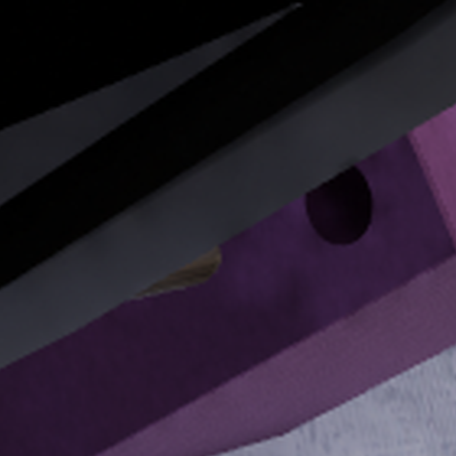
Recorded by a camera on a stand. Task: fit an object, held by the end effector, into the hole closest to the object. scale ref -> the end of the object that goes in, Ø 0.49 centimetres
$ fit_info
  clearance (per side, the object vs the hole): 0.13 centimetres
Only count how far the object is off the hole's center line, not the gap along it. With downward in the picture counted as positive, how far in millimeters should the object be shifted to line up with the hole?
-2 mm
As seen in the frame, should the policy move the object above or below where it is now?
Above
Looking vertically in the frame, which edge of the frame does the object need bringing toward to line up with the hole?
The top edge
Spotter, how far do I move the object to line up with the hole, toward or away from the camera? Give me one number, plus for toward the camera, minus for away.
+6 mm
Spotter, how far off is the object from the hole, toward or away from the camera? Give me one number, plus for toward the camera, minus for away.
-6 mm
